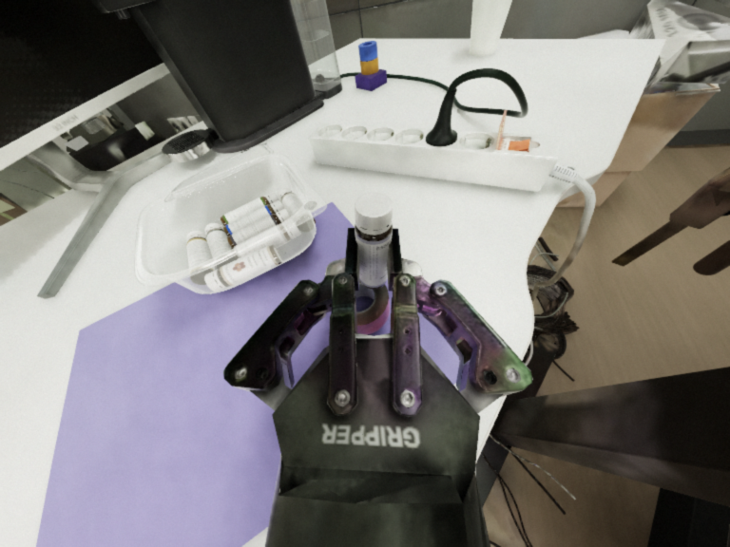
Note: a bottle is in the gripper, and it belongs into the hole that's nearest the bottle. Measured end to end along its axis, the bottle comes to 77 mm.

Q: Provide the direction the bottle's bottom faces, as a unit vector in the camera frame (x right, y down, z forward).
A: [0.03, 0.54, 0.84]

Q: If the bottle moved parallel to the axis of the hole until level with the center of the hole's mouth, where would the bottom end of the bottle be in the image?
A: (375, 285)

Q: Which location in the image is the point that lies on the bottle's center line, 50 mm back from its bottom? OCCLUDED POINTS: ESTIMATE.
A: (373, 237)

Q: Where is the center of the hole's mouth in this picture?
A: (359, 297)

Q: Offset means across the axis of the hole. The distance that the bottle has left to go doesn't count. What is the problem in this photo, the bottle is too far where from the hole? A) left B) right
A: B

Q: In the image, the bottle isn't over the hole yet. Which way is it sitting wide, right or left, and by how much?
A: Right, 16.1 mm

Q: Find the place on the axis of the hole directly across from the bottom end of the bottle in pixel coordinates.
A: (356, 289)

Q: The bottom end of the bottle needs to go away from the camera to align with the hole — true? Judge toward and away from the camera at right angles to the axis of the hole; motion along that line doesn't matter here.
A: no

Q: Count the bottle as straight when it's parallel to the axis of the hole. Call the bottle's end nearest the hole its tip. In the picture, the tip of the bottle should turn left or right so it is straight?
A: right

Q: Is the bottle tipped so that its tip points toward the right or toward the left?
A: Its tip points toward the left.

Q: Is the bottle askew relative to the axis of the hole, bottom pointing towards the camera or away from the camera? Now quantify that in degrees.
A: away, 2°

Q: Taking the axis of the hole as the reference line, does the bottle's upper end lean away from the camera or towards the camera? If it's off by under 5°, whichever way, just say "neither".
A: neither
